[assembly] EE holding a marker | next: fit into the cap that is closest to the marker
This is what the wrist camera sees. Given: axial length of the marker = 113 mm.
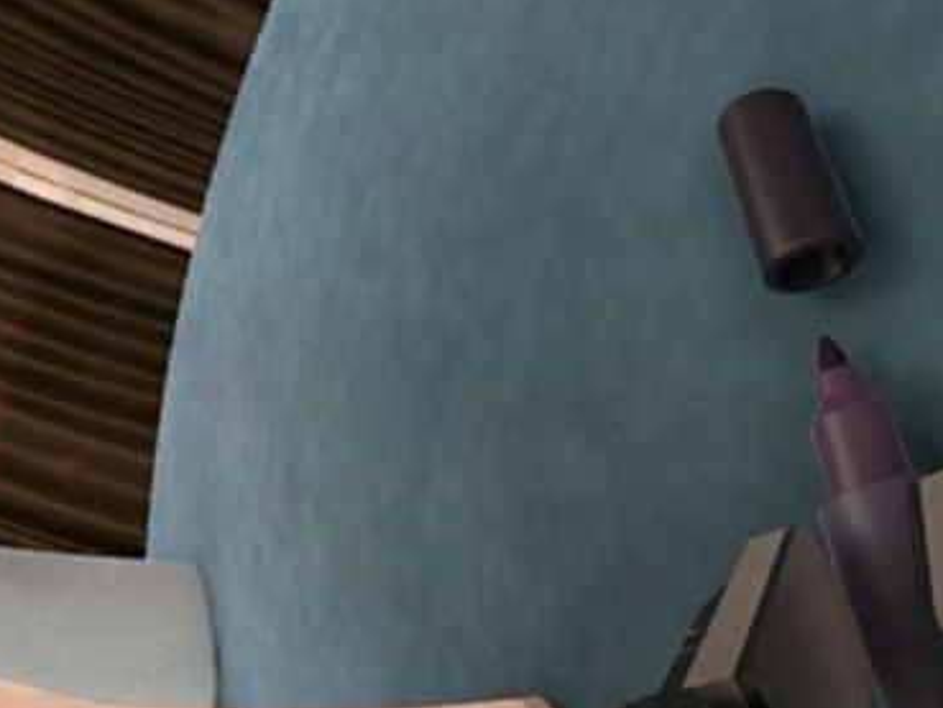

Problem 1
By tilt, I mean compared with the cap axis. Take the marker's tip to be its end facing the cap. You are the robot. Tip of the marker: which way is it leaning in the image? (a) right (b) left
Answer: a

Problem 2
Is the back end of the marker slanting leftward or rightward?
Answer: It slants leftward.

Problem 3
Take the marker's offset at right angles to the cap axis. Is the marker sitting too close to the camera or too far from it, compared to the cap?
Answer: Too close

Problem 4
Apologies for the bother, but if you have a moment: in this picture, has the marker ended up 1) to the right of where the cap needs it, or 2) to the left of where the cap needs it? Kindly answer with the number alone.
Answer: 2

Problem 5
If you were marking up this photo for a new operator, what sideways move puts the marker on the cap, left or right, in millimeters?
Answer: Right, 2.5 mm

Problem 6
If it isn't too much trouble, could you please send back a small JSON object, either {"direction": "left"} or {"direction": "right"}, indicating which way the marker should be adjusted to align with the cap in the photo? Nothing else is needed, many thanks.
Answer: {"direction": "right"}

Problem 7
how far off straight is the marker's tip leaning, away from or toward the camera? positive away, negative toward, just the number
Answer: +2°

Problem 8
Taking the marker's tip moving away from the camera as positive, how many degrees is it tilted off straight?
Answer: 2°
